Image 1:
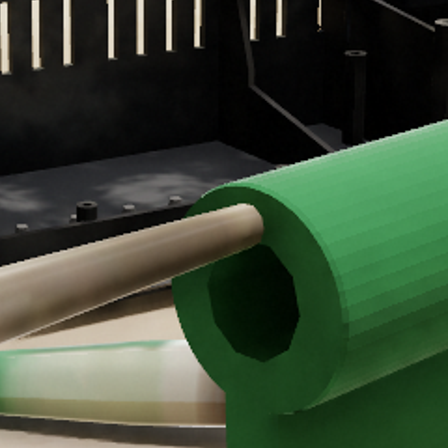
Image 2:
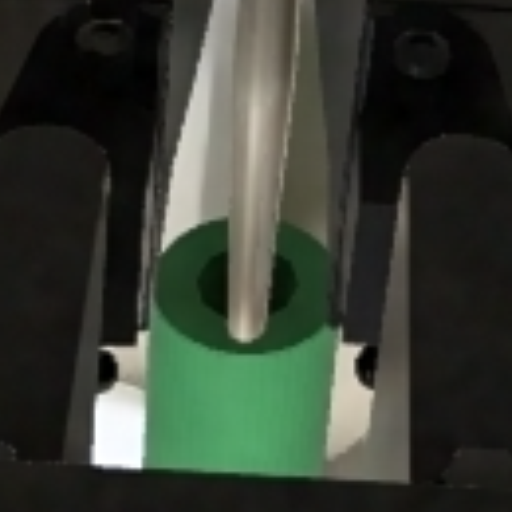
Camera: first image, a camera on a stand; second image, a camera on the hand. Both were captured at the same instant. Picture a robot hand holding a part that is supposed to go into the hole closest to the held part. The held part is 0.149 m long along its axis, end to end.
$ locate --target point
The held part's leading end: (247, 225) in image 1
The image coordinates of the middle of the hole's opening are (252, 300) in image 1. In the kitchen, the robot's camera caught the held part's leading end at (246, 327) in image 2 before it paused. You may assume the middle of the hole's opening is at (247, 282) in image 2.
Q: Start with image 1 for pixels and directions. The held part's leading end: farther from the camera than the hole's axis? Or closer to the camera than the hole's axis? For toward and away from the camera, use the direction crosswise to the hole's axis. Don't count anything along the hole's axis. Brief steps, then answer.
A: Image 1: leading end at (247, 225), hole at (252, 300)
Image 2: leading end at (246, 327), hole at (247, 282)
Let g be the gap along the axis, d the offset away from image 1's camera, and s the offset downward in image 1
s ≈ -6.6 mm
In image 1 it looks -1.9 mm out along the axis: 0.73 g + 0.69 d + 0.02 s = -1.9
In image 2 it looks 0.3 mm across the axis (right is positive): 0.89 d - 0.46 s = 0.3
Solving: g = 0.5 mm, d = -3.1 mm
=> Closer
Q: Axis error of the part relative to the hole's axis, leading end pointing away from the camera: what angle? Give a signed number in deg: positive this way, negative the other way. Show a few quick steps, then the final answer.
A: Leading end at (247, 225)
20 mm back along its center line: (84, 277)
If it were straight, that would be at (83, 277)
The difference has a component of 0.7 px closer to the camera
At about 7.45 px/mm, that's 0.7 / 7.45 = 0.1 mm
Its rear end leans asin(0.1 / 20) = 0° that way
=> 0
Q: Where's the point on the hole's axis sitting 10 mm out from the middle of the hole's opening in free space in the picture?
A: (175, 328)
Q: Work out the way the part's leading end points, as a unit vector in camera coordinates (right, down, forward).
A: [0.74, -0.17, 0.65]
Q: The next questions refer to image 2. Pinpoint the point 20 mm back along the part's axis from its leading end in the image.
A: (255, 190)
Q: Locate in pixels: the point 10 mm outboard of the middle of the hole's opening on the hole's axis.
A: (252, 216)
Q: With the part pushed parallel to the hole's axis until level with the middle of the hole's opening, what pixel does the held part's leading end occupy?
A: (246, 330)
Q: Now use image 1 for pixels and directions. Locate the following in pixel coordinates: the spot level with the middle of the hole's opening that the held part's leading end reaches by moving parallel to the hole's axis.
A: (251, 224)
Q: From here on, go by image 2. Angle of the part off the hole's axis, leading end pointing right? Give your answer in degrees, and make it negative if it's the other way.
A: 0
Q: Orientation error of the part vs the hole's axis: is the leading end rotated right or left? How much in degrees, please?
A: 0 deg
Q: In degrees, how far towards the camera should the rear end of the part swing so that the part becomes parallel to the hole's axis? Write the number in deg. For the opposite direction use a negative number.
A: 0
